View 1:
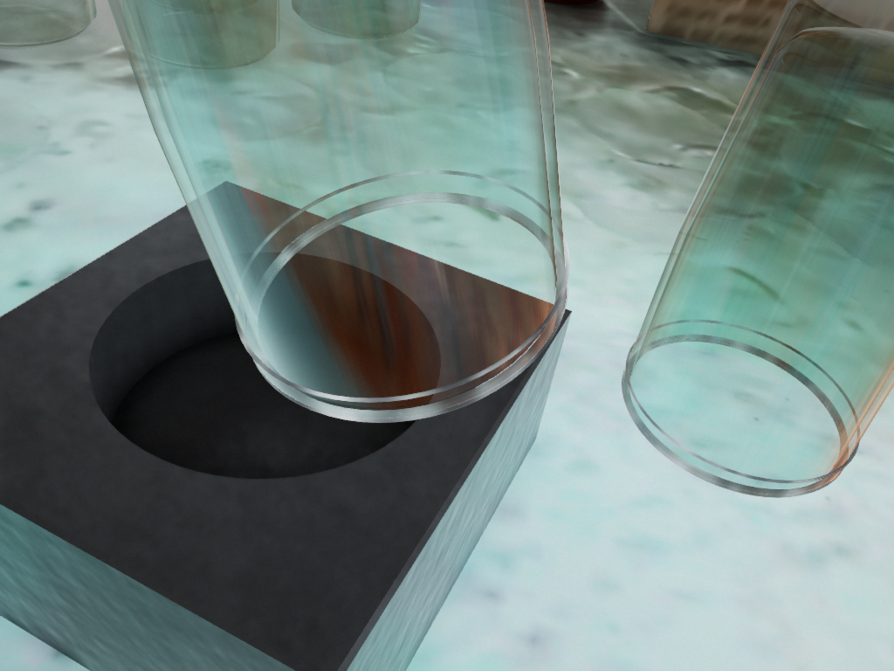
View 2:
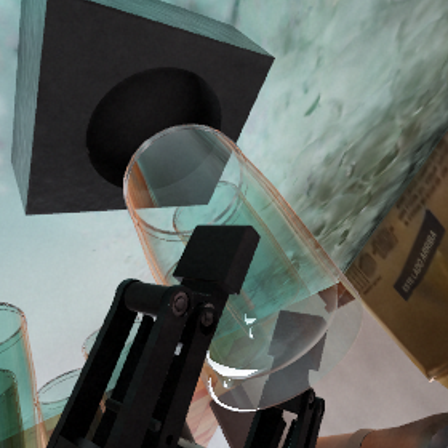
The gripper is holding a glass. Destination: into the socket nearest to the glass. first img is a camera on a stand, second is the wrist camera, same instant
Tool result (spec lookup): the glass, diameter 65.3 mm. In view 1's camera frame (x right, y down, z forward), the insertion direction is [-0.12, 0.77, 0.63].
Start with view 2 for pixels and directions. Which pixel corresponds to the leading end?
[186, 183]
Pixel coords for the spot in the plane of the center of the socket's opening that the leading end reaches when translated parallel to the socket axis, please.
[177, 170]
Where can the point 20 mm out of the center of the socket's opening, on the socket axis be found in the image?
[177, 160]
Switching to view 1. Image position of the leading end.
[405, 296]
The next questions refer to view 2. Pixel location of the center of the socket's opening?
[159, 136]
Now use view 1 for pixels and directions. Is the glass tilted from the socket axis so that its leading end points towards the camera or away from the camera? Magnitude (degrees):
6 degrees away
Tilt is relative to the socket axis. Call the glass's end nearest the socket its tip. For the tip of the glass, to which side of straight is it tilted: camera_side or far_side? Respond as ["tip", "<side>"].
["tip", "far_side"]
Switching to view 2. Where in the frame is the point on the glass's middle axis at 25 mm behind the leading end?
[201, 206]
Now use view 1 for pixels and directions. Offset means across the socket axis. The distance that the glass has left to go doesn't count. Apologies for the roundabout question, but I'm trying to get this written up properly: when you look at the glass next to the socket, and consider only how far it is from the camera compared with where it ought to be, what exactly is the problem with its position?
It's too far from the camera
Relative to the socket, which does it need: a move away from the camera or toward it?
toward
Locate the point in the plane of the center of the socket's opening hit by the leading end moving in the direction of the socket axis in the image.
[400, 339]
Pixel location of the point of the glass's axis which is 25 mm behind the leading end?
[380, 194]
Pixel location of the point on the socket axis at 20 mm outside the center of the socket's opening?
[271, 264]
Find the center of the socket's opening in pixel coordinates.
[272, 347]
